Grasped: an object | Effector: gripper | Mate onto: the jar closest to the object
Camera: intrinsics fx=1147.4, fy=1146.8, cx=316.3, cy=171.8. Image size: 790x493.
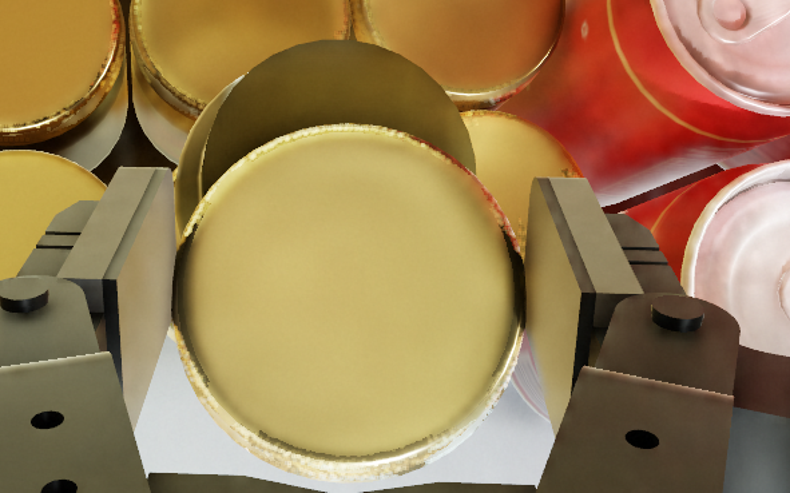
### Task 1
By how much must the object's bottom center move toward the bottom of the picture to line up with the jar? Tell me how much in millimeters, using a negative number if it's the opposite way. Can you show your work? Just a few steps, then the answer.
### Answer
Bottom at (348, 303), jar at (343, 172)
Gap along the axis ≈ 7.0 mm
Pushed straight on, it lands at (340, 306)
Its miss has a component of 134.5 px toward the bottom of the picture
Scale that way ≈ 6.44 px/mm
Offset = 134.5 / 6.44 = 20.9 mm
Answer: -20.9
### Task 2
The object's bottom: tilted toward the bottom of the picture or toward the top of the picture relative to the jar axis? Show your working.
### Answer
Bottom at (348, 303)
10 mm back along its center line: (348, 287)
If it were straight, that would be at (360, 298)
The difference has a component of 11.5 px toward the top of the picture
At about 7.24 px/mm, that's 11.5 / 7.24 = 1.6 mm
Its top leans asin(1.6 / 10) = 9° that way, so its bottom points toward the bottom of the picture
Answer: Down
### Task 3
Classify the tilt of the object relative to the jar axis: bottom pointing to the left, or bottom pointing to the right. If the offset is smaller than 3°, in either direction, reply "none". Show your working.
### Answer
Bottom at (348, 303)
10 mm back along its center line: (348, 287)
If it were straight, that would be at (360, 298)
The difference has a component of 11.8 px to the left
At about 7.12 px/mm, that's 11.8 / 7.12 = 1.7 mm
Its top leans asin(1.7 / 10) = 10° that way, so its bottom points to the right
Answer: Right
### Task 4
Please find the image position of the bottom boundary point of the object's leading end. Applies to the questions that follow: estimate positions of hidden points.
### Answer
(349, 483)
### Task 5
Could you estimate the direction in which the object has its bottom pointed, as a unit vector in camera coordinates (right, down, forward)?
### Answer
[0.02, 0.34, 0.94]
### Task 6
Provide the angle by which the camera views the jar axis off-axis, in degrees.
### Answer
14
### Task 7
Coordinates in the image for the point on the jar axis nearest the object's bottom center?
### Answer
(350, 163)
